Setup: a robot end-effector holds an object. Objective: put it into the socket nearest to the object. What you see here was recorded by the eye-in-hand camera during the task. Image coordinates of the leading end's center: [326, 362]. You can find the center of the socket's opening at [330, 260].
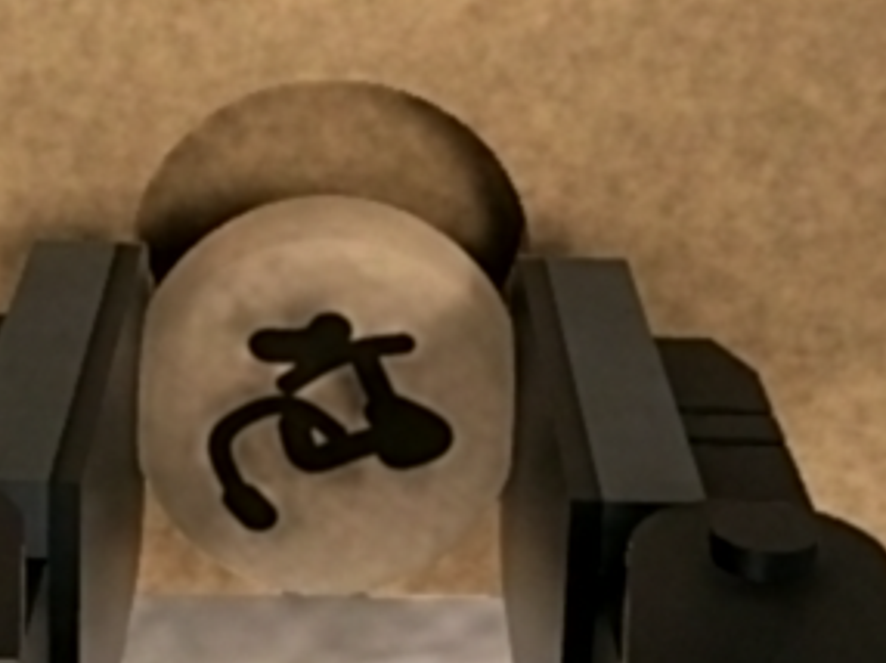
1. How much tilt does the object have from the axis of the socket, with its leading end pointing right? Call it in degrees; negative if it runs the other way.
0.3

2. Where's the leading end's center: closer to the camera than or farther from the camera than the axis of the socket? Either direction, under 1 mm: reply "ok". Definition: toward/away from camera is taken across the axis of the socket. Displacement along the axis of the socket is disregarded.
Farther

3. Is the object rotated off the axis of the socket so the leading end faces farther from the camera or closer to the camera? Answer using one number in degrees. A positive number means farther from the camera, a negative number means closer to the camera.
8.6

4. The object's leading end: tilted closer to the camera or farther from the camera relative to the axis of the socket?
Farther
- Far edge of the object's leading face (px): [327, 530]
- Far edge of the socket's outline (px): [331, 430]
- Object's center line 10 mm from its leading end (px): [325, 426]
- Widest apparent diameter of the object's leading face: 366 px
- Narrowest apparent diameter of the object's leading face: 339 px
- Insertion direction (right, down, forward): [-0.01, -0.38, 0.92]
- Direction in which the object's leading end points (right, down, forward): [0.00, -0.24, 0.97]
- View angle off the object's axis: 22.8°
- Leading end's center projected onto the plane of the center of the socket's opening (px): [326, 348]
